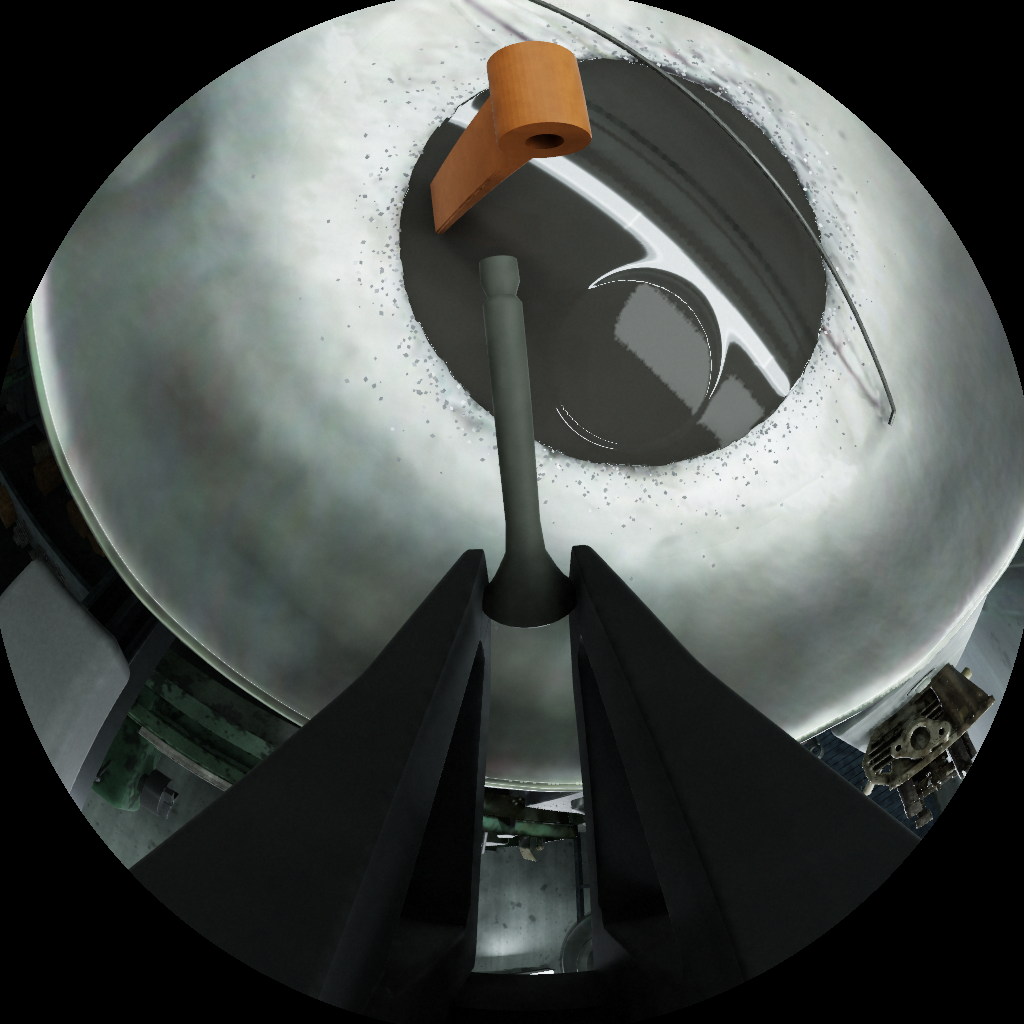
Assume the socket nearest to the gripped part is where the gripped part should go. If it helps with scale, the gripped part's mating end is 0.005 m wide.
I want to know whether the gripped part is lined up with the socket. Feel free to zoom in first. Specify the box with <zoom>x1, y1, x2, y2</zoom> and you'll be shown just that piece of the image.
<zoom>140, 0, 740, 600</zoom>
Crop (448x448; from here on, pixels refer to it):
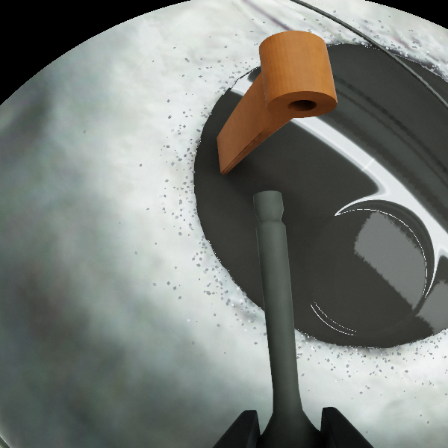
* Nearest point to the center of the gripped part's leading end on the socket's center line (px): [313, 198]
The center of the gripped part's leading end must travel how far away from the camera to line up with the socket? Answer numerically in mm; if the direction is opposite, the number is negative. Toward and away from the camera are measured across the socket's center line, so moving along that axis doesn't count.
+9.8
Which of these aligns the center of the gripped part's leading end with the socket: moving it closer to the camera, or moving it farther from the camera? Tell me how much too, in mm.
Farther, 9.8 mm
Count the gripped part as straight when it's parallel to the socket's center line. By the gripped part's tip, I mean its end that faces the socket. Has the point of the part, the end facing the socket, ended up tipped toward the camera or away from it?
Away from it
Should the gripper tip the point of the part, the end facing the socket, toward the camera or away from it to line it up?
Toward the camera
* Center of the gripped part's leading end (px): [267, 195]
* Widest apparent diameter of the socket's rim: 29 px
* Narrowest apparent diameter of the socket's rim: 11 px
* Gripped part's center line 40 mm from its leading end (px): [287, 408]
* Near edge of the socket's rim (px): [302, 99]
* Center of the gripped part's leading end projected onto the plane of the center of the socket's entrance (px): [254, 89]
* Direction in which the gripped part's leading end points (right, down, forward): [-0.09, -0.92, -0.38]
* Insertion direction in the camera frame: [-0.10, -0.85, -0.51]
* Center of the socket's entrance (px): [302, 105]
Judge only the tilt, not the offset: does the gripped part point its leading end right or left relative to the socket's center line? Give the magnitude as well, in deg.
0°
